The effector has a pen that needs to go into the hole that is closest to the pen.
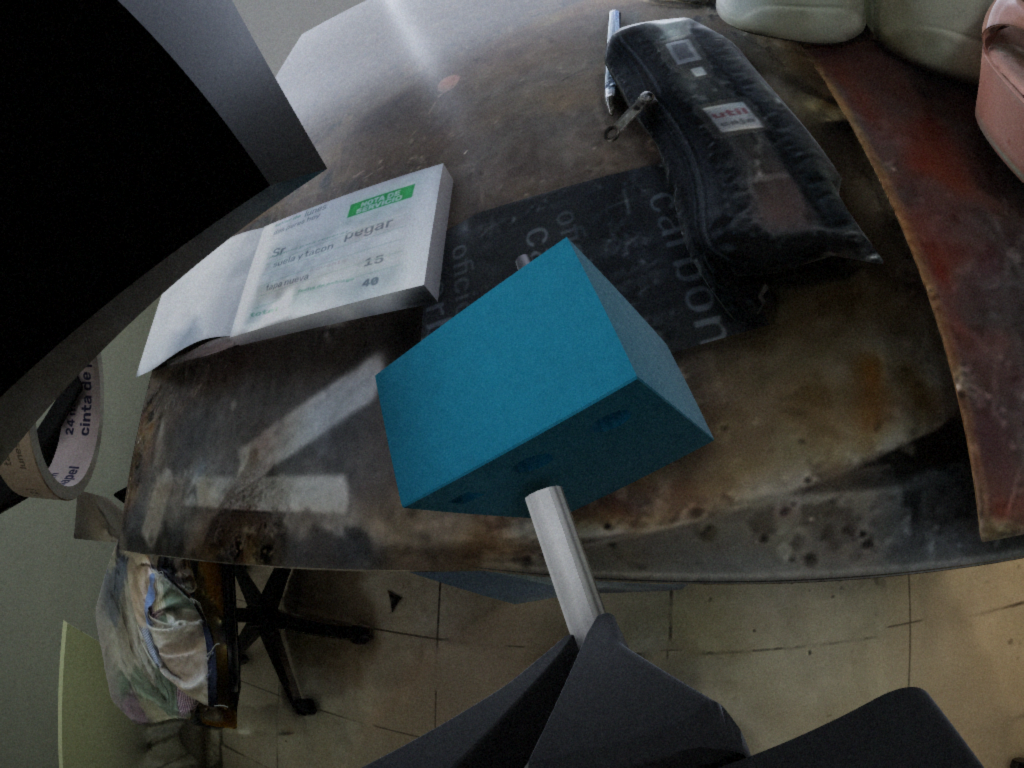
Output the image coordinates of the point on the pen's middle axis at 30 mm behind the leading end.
(581, 604)
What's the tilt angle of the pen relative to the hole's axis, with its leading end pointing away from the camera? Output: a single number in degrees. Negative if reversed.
-1
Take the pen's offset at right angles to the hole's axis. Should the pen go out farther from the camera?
No
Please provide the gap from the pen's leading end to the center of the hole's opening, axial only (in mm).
7.6 mm
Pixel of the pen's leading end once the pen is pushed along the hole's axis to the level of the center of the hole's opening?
(534, 467)
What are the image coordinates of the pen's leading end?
(543, 493)
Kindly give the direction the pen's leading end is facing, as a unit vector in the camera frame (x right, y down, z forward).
[-0.29, -0.84, 0.45]
